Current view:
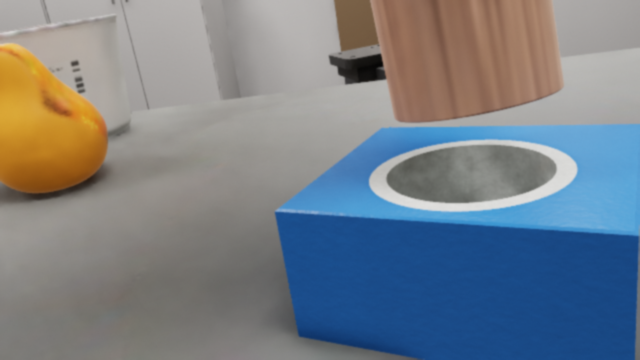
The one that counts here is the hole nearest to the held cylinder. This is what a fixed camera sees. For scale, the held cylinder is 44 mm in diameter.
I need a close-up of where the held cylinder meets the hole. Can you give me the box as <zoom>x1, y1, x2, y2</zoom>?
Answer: <zoom>270, 0, 630, 360</zoom>
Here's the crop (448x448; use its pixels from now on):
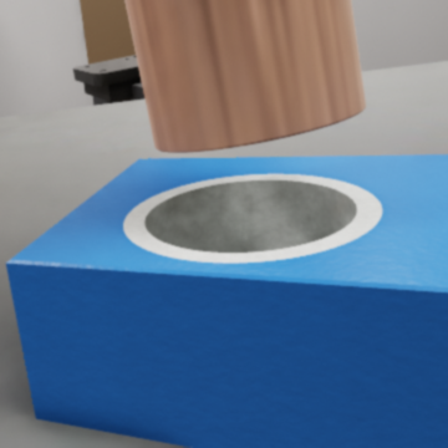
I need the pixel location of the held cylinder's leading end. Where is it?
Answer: [256, 126]
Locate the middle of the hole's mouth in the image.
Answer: [246, 212]
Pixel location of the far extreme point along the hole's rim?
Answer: [245, 180]
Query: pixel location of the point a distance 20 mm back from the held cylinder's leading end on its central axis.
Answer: [240, 33]
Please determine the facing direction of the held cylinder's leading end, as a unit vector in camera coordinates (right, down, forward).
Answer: [0.23, 0.95, 0.22]
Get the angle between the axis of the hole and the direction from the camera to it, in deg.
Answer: 70°
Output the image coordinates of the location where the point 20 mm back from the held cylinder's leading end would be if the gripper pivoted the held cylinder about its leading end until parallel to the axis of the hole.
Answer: [250, 32]
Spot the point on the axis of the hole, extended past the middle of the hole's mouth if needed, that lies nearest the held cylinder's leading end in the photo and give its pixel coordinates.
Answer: [241, 131]
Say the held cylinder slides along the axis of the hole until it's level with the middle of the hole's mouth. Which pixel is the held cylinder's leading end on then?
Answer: [261, 207]
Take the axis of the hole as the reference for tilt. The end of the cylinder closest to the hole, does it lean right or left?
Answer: It leans right.
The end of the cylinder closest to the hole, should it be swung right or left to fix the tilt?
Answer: It should be swung left.
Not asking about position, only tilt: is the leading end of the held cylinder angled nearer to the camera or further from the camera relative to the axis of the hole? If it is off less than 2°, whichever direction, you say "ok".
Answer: nearer
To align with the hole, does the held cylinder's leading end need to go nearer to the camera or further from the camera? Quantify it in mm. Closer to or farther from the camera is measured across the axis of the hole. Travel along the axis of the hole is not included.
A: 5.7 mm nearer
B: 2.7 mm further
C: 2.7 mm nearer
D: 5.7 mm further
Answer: C
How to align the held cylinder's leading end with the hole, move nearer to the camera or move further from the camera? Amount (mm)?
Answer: nearer, 2.7 mm
